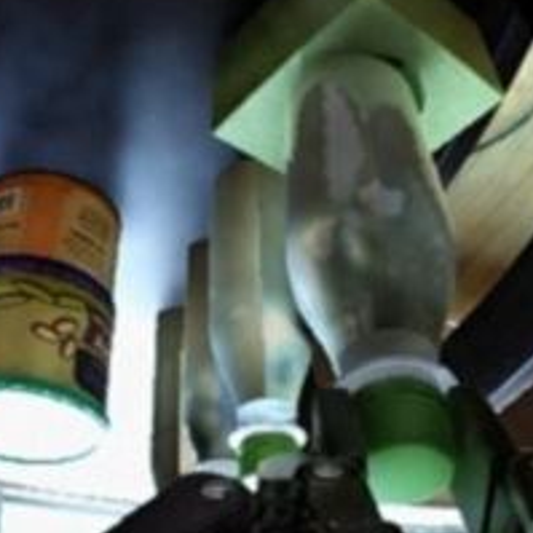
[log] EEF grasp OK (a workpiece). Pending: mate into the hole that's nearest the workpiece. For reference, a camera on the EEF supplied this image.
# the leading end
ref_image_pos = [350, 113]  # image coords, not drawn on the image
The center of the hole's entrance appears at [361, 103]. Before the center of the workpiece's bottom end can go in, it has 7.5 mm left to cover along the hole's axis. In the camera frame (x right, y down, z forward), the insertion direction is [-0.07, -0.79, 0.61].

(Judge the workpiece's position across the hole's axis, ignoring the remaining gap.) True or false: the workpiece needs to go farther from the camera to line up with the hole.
True

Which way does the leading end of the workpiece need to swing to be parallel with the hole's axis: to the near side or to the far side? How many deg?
near side, 14°

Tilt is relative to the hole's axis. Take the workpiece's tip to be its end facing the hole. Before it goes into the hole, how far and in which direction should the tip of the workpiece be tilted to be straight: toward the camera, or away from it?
14° toward the camera

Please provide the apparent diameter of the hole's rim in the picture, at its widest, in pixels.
129 px

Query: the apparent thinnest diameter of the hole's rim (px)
96 px

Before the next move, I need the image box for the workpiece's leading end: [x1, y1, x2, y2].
[286, 54, 414, 168]

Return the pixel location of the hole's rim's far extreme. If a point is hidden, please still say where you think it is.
[369, 148]

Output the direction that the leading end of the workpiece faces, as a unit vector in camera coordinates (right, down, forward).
[-0.02, -0.62, 0.78]

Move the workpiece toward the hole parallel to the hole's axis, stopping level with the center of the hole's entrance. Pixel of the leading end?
[348, 100]
